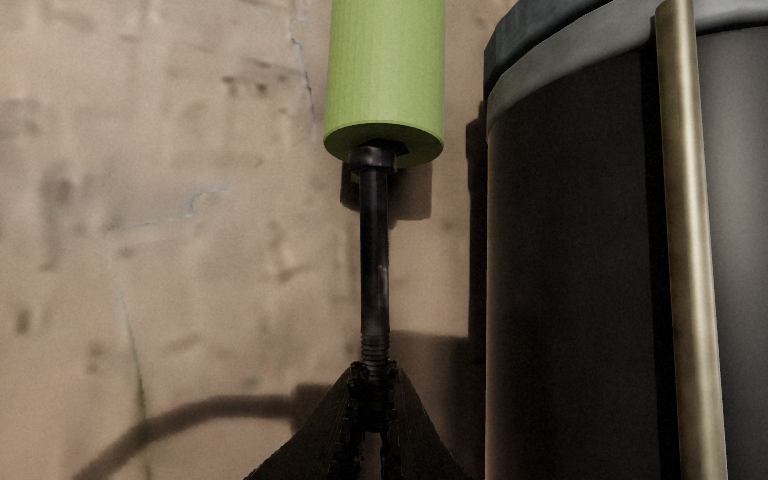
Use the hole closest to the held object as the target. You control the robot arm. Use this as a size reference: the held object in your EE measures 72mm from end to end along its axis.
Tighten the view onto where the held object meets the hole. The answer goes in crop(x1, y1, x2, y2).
crop(220, 70, 500, 350)
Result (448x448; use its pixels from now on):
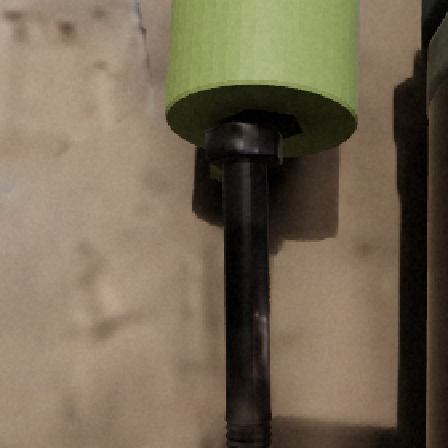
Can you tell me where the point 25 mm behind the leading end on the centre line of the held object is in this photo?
(246, 280)
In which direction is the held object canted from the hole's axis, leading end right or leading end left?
left
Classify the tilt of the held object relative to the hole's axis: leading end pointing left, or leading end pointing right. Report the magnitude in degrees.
3° left
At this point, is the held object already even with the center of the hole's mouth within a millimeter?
yes
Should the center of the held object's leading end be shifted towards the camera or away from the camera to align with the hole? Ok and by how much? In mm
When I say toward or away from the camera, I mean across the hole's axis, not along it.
0.1 mm away
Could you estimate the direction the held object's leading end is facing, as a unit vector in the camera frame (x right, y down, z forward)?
[-0.02, -1.00, 0.06]
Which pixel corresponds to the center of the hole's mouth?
(261, 126)
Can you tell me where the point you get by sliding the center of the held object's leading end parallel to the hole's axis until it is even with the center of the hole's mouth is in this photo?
(244, 125)
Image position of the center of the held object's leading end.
(244, 131)
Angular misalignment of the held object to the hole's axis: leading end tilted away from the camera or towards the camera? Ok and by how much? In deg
5° towards
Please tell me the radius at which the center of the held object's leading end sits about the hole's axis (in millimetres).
2.8
